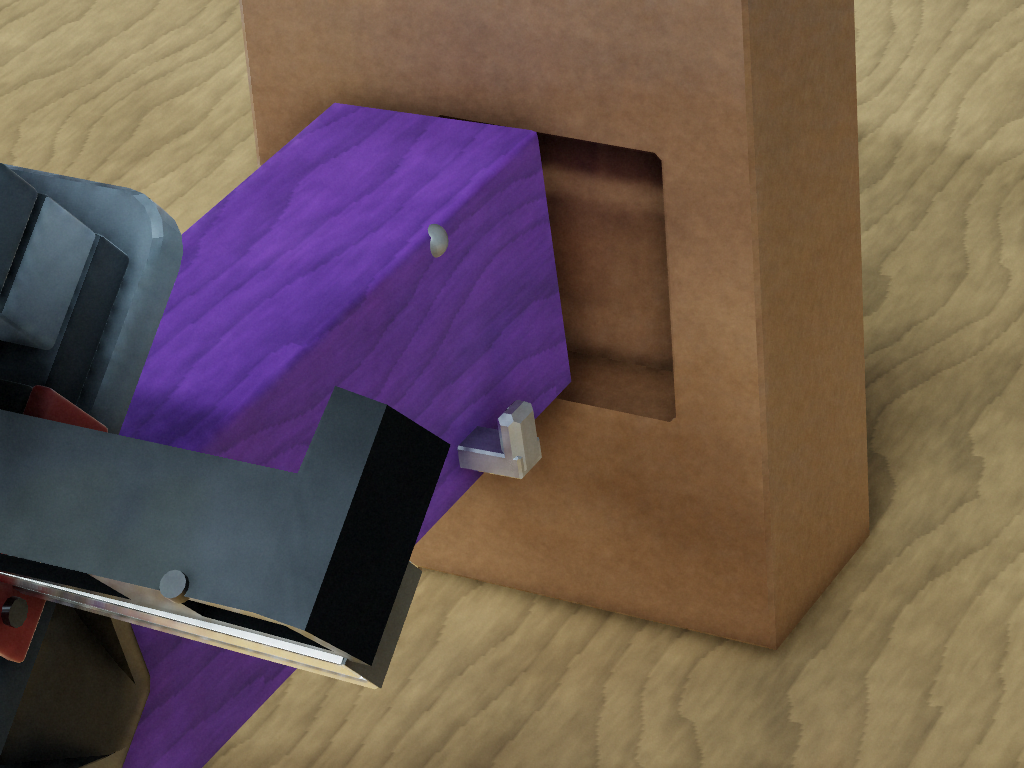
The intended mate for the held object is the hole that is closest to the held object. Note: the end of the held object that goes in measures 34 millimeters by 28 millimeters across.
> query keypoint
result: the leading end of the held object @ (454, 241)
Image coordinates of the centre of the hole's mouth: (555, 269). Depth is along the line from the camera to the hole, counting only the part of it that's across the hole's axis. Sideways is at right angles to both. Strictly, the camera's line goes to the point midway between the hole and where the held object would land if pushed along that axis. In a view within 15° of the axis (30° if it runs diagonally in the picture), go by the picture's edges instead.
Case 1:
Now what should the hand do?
Twist the held object 3° clockwise, as seen from its rear end. Move the held object 10.5 mm down in the image and 4.6 mm closer to the camera. Then slide it straight in.
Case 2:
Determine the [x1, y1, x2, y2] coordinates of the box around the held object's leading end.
[332, 98, 575, 383]
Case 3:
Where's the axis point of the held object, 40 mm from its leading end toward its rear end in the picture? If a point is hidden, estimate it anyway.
(275, 411)
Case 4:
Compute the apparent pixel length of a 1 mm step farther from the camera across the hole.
6.5
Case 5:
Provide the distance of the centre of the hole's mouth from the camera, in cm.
47.2 cm
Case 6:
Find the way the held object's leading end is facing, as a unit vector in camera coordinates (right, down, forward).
[0.48, -0.49, 0.72]
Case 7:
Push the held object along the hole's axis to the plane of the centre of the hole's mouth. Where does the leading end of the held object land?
(472, 225)
